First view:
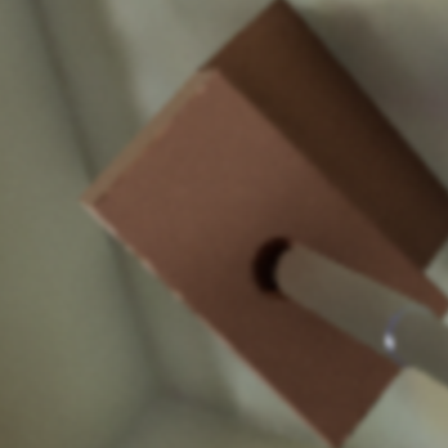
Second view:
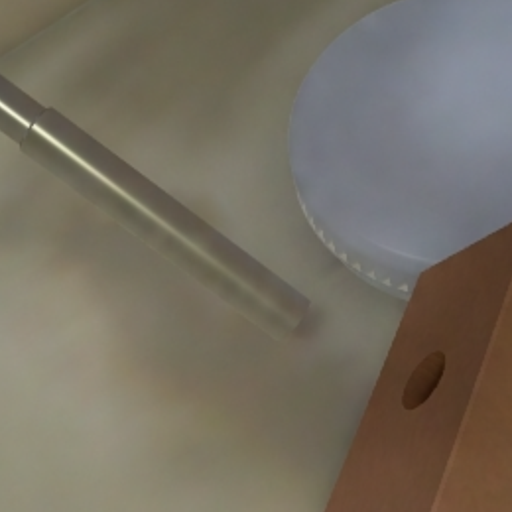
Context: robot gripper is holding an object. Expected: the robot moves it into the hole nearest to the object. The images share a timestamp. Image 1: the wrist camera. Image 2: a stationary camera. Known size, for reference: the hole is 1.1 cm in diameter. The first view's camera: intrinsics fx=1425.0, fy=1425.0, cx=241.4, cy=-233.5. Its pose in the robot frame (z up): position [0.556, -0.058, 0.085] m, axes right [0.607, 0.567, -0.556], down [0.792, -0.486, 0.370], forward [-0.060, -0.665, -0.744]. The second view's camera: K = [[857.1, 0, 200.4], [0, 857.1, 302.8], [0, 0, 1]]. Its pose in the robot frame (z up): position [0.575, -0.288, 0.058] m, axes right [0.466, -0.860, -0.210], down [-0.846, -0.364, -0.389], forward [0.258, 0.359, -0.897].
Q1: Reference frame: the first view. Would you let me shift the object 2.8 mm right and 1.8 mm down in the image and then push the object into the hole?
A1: No. Tilt the object's back end 4 degrees left and 4 degrees up in the image, pivoting on its leading end. Then make that move, and slide it straight in.
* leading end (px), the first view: [298, 272]
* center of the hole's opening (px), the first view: [281, 268]
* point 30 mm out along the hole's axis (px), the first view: [323, 287]
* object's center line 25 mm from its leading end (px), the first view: [350, 301]
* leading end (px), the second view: [294, 320]
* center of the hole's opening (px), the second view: [423, 380]
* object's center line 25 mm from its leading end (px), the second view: [166, 225]
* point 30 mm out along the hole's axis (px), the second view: [270, 286]
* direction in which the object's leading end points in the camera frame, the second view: [0.80, 0.59, 0.10]
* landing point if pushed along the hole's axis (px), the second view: [419, 396]
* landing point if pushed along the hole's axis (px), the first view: [266, 258]

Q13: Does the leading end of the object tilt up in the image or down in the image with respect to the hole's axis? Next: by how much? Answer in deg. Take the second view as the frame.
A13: 5 degrees down

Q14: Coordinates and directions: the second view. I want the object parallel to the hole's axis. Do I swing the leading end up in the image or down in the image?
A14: up
